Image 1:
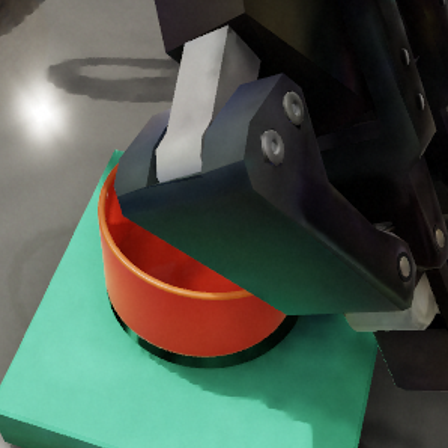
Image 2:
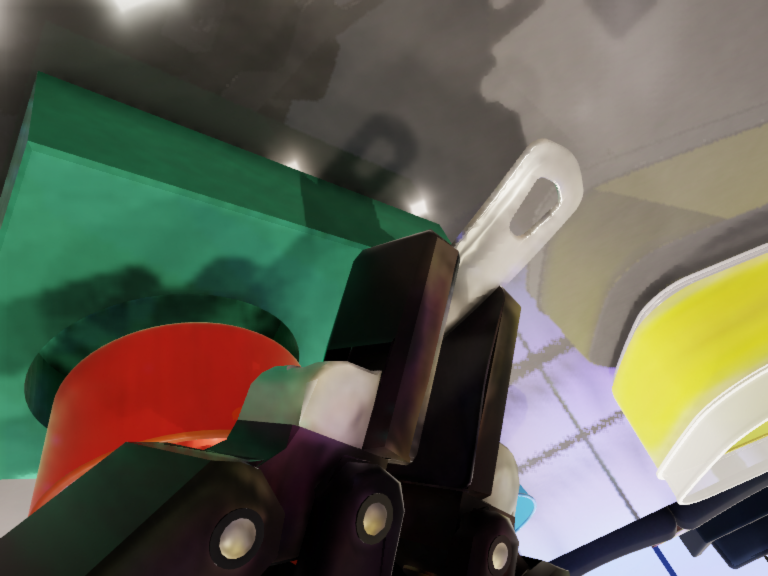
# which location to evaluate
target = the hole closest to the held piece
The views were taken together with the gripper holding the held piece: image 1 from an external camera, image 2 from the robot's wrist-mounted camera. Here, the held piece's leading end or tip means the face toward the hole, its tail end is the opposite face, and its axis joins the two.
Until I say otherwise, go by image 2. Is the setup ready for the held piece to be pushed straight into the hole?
No. Tilt the held piece's tail end 4° right and 4° away from the camera, pivoting on its leading end. Shift the held piece 3 mm left and 3 mm towards the camera. Then slide it straight in.
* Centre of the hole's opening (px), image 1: [205, 278]
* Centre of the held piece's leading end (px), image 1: [197, 279]
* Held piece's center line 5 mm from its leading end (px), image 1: [199, 269]
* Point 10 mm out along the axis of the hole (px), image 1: [206, 259]
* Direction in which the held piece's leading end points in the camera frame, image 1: [-0.02, 0.58, 0.81]
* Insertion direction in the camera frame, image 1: [0.05, 0.52, 0.85]
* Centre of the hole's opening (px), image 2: [175, 382]
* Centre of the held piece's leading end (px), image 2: [189, 399]
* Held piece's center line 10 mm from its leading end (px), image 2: [191, 431]
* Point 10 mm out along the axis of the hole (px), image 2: [179, 415]
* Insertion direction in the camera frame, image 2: [-0.34, -0.70, 0.63]
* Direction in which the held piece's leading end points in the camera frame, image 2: [-0.29, -0.66, 0.70]
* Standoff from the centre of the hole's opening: 4 mm
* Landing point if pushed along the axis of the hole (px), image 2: [187, 386]
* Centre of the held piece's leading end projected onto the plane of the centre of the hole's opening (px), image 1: [197, 286]
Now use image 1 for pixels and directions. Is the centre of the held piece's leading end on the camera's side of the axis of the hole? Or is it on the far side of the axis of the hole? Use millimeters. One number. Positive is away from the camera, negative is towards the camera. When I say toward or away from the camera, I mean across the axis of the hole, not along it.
-3
